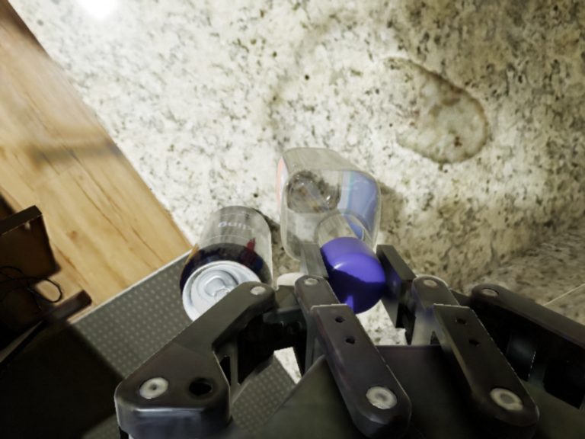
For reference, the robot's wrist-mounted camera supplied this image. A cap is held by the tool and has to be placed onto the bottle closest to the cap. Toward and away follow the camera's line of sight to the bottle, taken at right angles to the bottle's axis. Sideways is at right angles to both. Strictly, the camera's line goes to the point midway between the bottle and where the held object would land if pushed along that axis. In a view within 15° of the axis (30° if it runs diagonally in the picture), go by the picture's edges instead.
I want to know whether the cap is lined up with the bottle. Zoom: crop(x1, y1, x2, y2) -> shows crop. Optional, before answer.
crop(290, 180, 410, 300)
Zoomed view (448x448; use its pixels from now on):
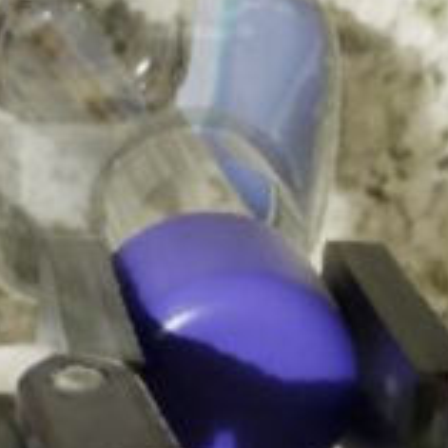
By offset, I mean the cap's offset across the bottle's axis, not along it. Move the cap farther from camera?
No
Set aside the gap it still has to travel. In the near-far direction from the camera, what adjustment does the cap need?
Move it nearer the camera.
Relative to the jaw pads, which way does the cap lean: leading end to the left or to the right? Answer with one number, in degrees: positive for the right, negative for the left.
-1
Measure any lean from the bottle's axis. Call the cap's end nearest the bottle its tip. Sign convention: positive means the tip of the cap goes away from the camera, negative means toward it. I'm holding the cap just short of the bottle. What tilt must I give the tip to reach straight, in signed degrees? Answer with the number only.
3
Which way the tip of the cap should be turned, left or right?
It should be turned to the left.
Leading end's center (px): (202, 321)
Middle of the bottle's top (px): (214, 249)
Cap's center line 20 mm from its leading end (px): (237, 406)
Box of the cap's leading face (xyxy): [80, 210, 323, 426]
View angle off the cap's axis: 31 degrees
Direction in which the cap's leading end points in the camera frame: [-0.07, -0.36, 0.93]
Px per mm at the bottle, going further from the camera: 6.8
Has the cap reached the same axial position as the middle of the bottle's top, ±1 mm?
No
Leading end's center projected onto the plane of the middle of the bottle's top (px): (184, 285)
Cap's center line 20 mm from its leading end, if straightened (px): (239, 396)
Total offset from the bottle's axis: 6 mm
